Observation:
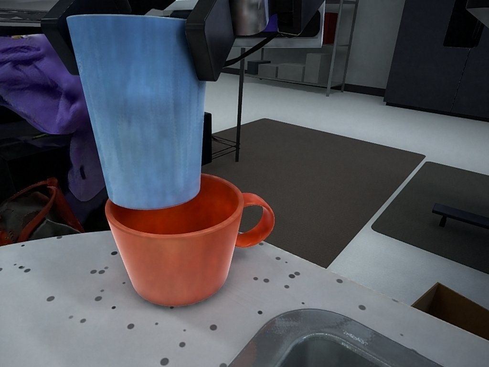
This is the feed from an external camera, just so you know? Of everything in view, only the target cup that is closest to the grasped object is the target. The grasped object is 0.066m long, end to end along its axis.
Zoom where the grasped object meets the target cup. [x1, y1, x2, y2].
[0, 0, 300, 300]
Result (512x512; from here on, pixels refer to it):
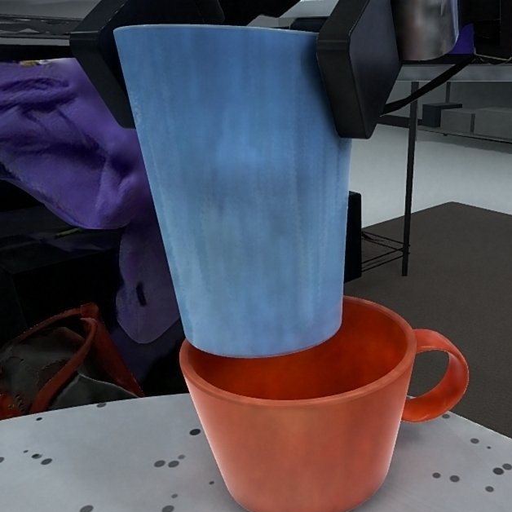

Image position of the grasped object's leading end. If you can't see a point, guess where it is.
(266, 327)

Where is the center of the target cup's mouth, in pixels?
(302, 338)

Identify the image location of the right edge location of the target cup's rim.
(406, 330)

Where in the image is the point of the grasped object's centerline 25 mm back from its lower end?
(258, 229)

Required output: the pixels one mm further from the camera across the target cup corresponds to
1.9

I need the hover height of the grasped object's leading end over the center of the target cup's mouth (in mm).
2.9

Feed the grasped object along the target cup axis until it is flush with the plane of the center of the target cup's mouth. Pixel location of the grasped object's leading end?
(266, 337)

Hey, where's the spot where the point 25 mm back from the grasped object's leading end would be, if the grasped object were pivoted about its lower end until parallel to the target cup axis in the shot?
(257, 231)

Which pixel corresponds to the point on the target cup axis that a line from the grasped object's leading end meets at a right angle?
(301, 328)

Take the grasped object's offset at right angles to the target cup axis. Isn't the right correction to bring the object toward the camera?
Yes

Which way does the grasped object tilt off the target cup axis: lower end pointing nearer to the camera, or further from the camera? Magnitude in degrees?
5° nearer

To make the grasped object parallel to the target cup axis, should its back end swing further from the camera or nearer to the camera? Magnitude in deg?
5° nearer

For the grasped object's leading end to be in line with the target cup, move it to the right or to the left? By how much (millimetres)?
8.7 mm right

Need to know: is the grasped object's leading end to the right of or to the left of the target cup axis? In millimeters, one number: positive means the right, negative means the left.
-8.7
